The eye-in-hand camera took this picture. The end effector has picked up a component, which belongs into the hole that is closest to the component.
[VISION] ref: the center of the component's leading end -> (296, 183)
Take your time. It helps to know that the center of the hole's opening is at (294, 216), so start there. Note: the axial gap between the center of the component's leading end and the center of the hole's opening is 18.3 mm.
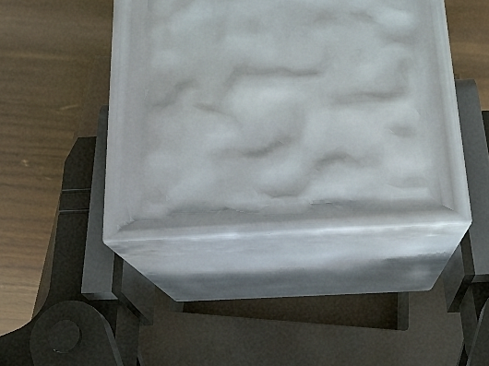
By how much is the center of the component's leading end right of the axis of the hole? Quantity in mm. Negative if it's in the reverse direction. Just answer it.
+0.1
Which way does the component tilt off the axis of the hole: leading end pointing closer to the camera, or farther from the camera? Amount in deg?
farther, 7 degrees
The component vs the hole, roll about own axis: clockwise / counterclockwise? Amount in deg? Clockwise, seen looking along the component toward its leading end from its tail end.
counterclockwise, 6 degrees
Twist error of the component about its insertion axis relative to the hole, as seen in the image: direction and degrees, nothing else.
counterclockwise 6°
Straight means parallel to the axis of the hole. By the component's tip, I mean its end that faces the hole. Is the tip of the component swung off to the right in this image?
Yes.
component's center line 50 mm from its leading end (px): (276, 84)
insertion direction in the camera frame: [0.04, 0.44, 0.90]
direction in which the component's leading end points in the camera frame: [0.11, 0.32, 0.94]
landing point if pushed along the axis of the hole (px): (295, 214)
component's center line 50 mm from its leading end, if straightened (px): (298, 50)
